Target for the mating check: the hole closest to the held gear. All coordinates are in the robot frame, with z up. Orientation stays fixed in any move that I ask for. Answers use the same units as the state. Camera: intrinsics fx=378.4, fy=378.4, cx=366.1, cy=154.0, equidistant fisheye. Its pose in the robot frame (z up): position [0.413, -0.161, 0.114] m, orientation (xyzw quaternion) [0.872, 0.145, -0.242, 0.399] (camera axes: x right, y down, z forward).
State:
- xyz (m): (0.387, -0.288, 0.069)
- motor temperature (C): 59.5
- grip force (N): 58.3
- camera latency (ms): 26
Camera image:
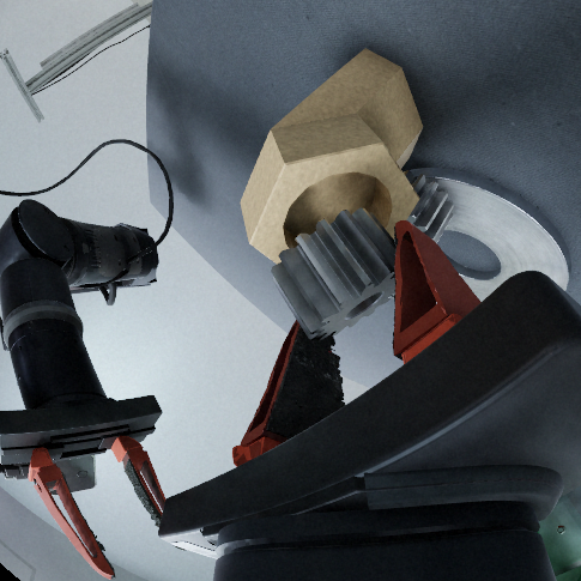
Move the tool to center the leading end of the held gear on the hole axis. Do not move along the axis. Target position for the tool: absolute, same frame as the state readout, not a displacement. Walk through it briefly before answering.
Now at (0.387, -0.288, 0.069)
Move by (0.005, 0.001, -0.008)
x: 0.387 + 0.005 = 0.392
y: -0.288 + 0.001 = -0.287
z: 0.069 - 0.008 = 0.061
Final answer: (0.392, -0.287, 0.061)
